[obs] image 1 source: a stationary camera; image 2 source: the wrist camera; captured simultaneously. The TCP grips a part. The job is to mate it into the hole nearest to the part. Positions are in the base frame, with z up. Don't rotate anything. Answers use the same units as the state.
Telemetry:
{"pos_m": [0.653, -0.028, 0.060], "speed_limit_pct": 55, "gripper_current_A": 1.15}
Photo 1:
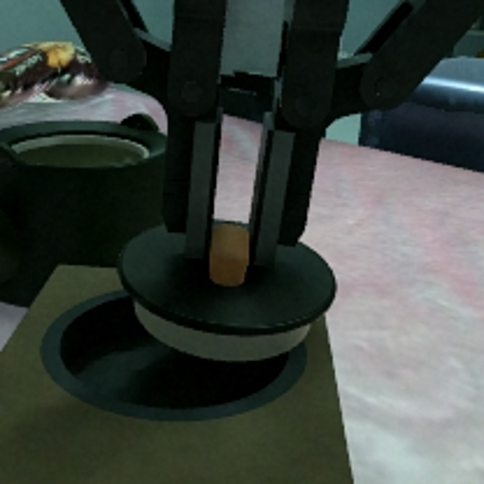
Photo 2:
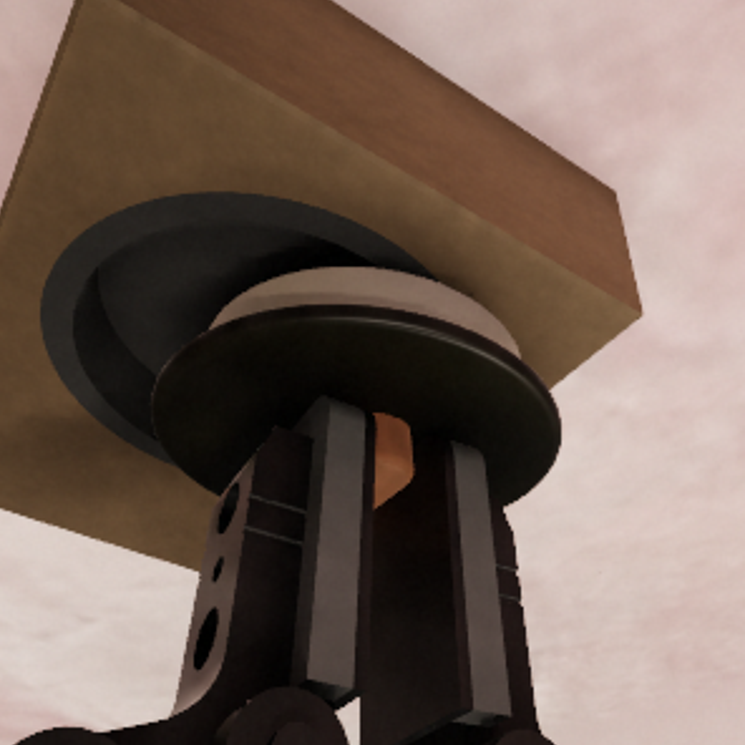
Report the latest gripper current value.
1.15 A
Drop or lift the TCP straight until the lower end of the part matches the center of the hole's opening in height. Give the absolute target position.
[0.653, -0.028, 0.056]
